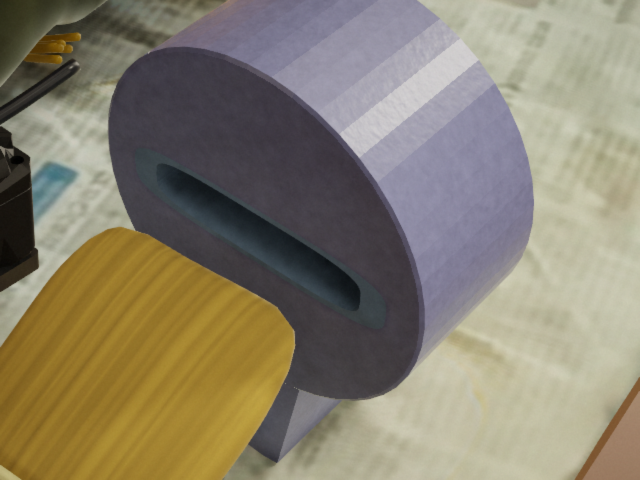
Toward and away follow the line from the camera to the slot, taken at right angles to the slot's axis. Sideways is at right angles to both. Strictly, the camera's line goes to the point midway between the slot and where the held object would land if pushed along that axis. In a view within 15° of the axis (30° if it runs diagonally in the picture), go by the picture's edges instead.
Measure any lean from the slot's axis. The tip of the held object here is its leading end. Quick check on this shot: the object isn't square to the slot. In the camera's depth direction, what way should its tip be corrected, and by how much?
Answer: Away from the camera, 16°

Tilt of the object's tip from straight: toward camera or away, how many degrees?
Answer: Toward, 16°

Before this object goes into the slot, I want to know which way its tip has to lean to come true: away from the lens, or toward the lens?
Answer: Away from the lens

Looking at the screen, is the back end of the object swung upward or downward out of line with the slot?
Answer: downward

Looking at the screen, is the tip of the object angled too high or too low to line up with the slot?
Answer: Too high
